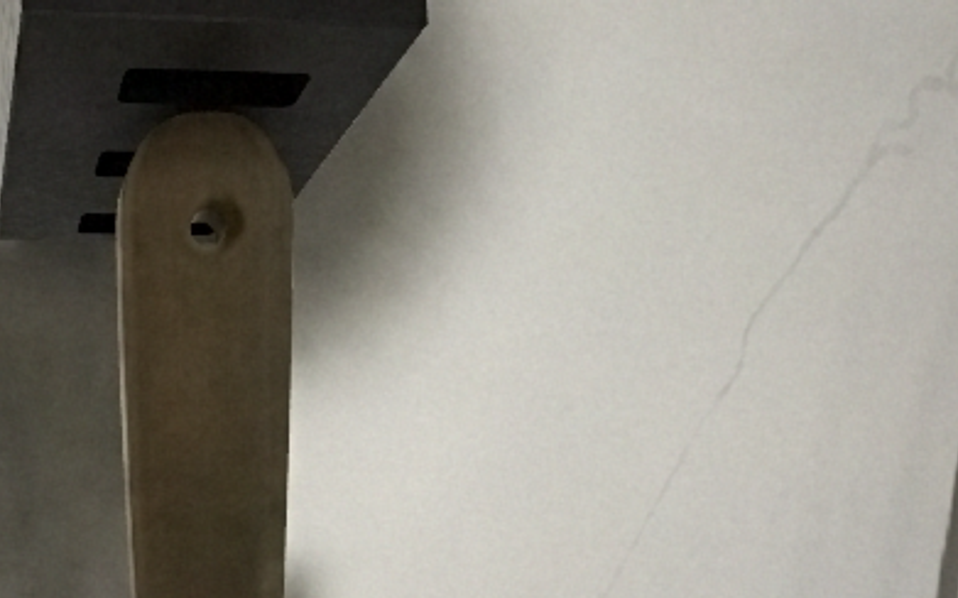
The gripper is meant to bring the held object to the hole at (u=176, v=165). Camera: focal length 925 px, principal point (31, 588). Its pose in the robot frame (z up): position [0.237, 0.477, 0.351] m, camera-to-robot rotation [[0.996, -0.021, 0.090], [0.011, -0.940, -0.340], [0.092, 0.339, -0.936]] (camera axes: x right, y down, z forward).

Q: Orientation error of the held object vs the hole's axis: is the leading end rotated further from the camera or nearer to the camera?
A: nearer
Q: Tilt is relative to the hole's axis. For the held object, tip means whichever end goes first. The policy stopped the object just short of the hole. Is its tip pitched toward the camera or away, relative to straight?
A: Its tip is pitched toward the camera.
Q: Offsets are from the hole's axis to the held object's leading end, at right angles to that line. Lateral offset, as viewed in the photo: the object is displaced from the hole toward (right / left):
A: Right
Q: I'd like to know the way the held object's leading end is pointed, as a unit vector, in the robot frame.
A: [-0.02, 0.97, -0.22]
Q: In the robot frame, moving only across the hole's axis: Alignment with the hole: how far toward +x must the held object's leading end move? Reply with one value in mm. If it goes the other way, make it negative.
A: 0
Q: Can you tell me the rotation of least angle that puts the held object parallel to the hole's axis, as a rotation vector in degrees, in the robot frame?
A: [-11, -1, -1]
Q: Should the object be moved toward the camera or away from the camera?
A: away from the camera
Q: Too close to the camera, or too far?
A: Too close.
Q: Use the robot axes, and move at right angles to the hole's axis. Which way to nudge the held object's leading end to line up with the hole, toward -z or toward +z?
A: -z
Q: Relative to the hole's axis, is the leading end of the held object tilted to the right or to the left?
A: right
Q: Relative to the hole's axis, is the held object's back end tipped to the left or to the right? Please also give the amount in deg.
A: 2° left
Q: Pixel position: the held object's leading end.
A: (202, 118)
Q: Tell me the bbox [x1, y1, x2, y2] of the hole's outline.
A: [93, 150, 263, 180]
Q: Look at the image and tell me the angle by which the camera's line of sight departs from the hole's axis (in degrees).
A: 62
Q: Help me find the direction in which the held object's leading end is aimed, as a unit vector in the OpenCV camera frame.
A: [-0.03, -0.99, -0.12]
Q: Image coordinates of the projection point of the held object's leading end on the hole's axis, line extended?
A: (176, 170)
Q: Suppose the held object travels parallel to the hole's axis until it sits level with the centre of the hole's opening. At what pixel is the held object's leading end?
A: (202, 112)
